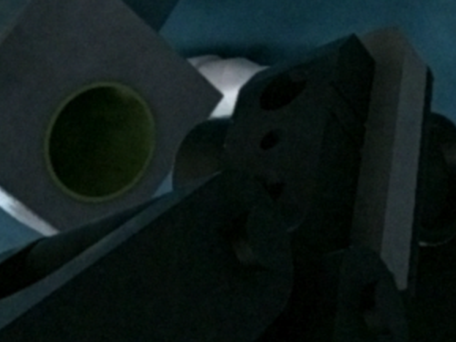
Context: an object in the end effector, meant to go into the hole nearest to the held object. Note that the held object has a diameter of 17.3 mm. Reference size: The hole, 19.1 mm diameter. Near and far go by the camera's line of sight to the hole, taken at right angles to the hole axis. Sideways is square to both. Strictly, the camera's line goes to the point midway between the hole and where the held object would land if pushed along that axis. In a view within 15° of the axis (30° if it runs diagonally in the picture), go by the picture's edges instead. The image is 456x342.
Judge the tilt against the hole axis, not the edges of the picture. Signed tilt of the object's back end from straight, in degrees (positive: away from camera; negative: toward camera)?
+6°
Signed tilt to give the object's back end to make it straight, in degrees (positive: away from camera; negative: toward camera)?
-6°
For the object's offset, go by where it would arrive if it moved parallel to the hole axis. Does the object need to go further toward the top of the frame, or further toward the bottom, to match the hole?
Further toward the bottom
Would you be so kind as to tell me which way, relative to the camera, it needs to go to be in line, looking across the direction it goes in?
Away from the camera
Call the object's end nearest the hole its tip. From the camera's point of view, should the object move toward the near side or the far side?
Toward the far side.
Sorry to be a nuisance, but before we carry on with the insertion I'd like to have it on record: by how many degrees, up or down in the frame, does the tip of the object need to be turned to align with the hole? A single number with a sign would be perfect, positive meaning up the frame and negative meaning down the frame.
+13°
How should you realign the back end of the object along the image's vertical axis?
Tilt it down
